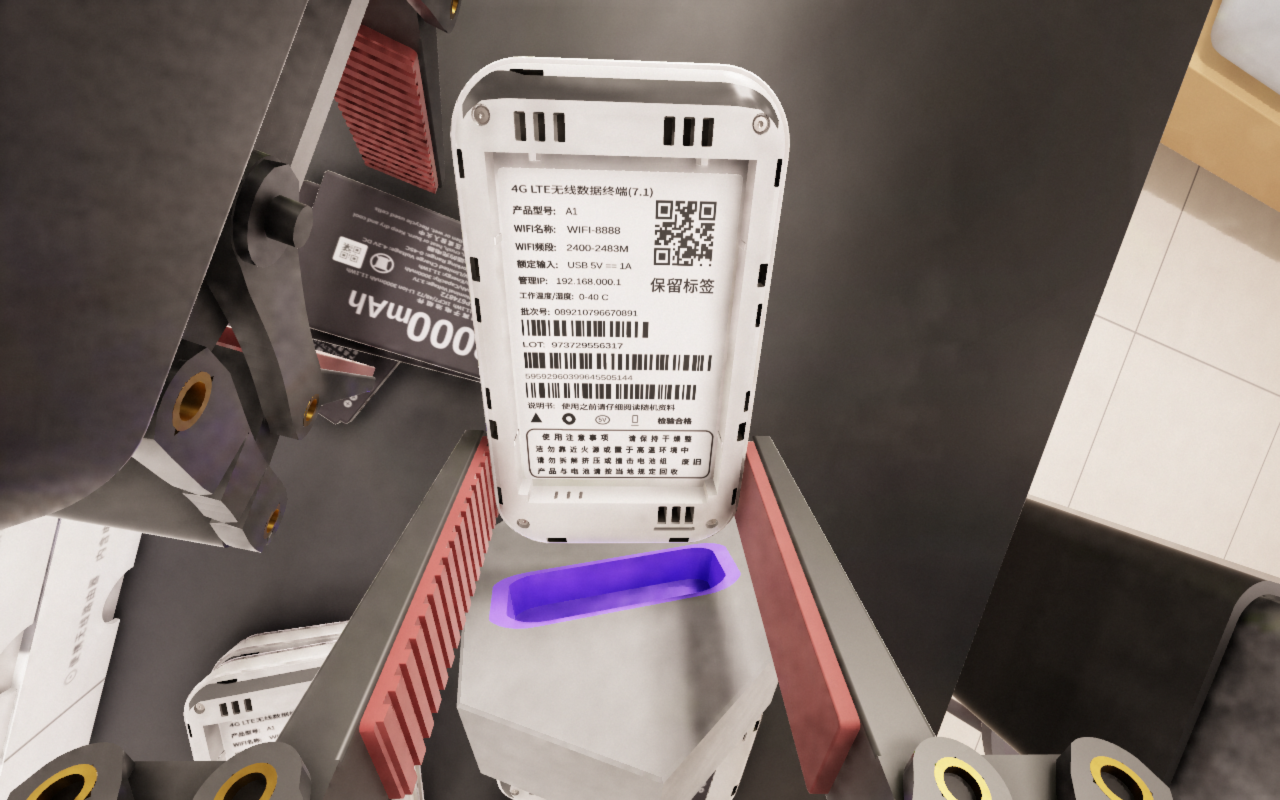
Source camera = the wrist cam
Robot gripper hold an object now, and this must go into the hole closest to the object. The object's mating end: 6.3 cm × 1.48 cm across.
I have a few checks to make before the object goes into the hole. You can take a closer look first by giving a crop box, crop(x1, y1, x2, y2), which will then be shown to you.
crop(220, 0, 980, 760)
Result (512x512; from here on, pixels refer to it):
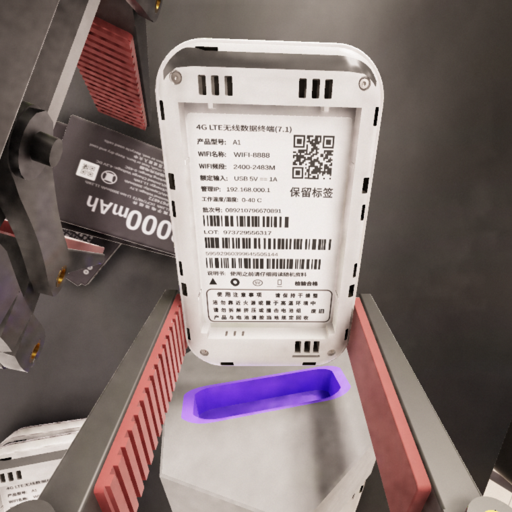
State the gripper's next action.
Tilt the object's tail end 8 degrees nearer to the camera, pivoting on its leading end. Roll it 11 degrees anticlockwise, as seen from its tail end. Shift the object 2.8 mm nearer to the camera. Then slide it straight in.
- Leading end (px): [268, 359]
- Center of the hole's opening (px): [268, 392]
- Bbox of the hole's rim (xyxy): [193, 369, 340, 418]
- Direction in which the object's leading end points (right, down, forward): [-0.03, 0.90, 0.45]
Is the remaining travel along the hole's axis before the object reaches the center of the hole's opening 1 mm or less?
No
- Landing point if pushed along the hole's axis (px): [268, 387]
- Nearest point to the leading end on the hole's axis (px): [268, 364]
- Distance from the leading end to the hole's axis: 2.8 mm
